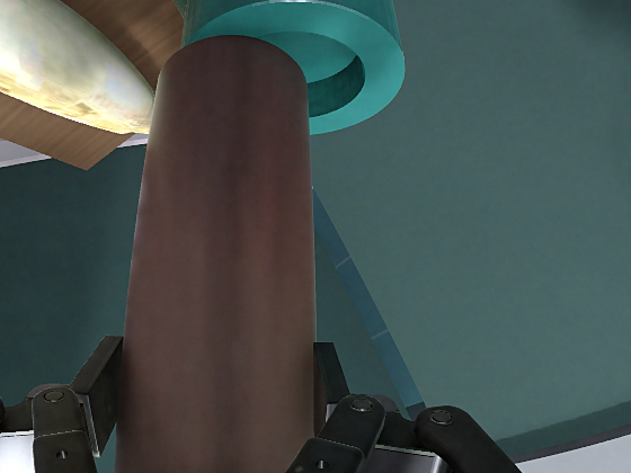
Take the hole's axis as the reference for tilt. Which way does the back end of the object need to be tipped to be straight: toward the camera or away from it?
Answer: The back end needs to be tipped away from the camera.
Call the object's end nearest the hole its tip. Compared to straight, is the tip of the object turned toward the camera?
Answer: No
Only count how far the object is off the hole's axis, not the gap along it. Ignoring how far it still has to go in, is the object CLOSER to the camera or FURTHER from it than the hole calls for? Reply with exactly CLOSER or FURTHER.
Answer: CLOSER
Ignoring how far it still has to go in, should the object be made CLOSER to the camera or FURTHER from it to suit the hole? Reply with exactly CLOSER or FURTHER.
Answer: FURTHER
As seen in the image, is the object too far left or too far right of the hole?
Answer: Too far left
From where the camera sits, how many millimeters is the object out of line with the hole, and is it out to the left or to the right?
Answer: 25.8 mm, to the left
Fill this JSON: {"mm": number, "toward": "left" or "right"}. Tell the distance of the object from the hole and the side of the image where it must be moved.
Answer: {"mm": 25.8, "toward": "right"}
